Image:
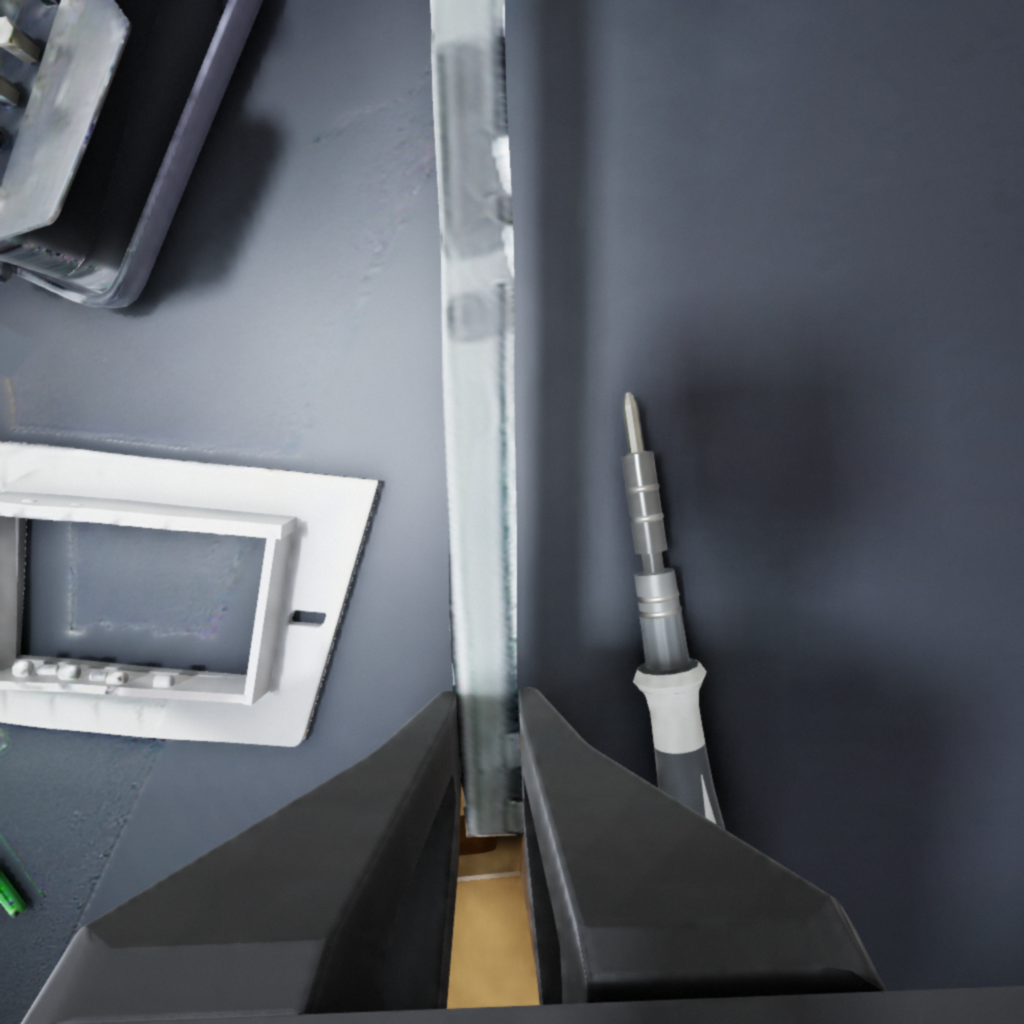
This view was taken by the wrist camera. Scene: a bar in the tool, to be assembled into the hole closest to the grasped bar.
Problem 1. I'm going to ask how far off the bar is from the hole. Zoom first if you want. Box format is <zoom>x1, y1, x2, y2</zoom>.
<zoom>270, 580, 640, 950</zoom>
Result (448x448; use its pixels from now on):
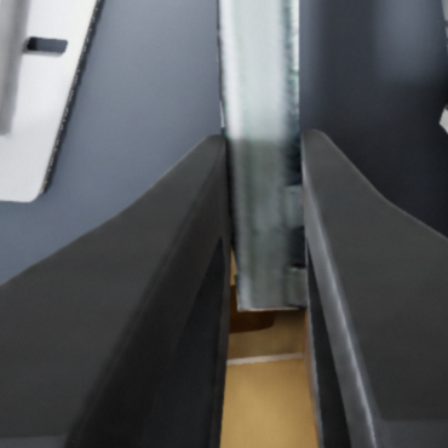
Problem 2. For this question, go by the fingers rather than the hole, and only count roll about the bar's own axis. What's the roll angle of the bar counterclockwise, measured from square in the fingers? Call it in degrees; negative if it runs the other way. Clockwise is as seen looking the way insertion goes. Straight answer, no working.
2
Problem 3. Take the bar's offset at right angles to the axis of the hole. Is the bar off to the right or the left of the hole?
It's off to the right.
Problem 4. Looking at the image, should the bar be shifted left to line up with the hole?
Yes
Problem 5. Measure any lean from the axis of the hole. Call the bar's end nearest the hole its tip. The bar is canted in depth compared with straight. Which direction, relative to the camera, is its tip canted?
Away from the camera
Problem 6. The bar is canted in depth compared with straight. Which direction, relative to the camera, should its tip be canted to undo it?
Toward the camera
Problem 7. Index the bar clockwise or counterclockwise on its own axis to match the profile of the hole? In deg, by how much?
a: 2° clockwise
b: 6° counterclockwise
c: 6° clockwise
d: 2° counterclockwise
c
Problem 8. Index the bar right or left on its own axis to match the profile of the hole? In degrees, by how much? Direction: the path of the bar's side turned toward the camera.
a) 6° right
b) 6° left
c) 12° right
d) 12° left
b
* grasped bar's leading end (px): (272, 290)
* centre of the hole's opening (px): (235, 307)
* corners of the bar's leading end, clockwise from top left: (237, 269), (305, 266), (309, 312), (235, 316)
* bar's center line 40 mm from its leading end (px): (261, 28)
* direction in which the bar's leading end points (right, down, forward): [0.03, 0.99, 0.15]
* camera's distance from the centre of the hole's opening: 14.2 cm
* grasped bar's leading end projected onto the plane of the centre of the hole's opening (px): (273, 301)
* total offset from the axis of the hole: 6 mm
